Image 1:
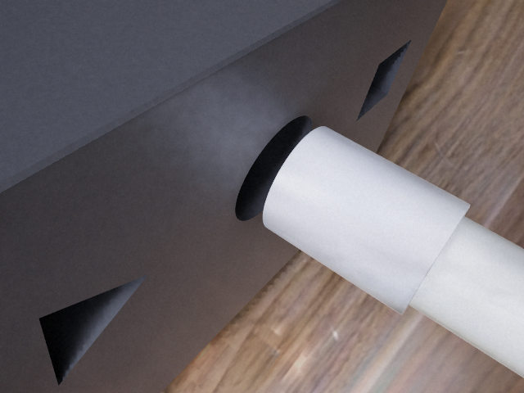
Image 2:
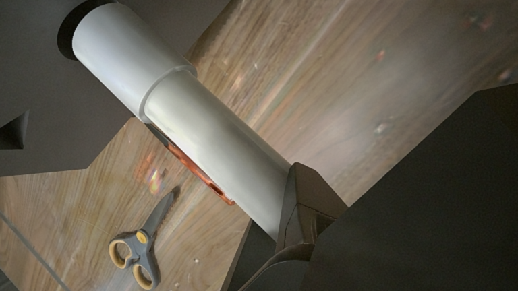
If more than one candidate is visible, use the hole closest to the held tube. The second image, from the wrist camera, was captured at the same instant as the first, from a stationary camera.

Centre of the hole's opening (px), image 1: [275, 169]
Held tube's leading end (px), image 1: [297, 178]
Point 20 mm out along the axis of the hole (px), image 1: [332, 208]
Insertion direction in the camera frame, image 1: [-0.78, -0.55, 0.31]
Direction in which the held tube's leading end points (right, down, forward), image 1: [-0.80, -0.50, 0.34]
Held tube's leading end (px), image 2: [105, 35]
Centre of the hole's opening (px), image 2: [93, 30]
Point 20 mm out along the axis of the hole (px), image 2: [121, 58]
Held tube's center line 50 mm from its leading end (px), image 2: [178, 103]
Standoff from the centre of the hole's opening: 6 mm
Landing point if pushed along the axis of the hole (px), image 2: [97, 26]
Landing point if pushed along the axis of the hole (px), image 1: [280, 166]
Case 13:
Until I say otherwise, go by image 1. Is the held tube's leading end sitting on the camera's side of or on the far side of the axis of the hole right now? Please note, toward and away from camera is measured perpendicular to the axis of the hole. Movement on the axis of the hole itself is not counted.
Far side
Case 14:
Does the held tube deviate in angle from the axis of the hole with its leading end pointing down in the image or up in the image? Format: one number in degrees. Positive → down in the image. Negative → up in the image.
+3
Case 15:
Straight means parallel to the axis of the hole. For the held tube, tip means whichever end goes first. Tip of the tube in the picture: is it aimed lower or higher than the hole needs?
lower
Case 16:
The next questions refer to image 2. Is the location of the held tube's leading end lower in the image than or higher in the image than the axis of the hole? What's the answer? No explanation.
Higher
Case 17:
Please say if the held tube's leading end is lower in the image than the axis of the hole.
No
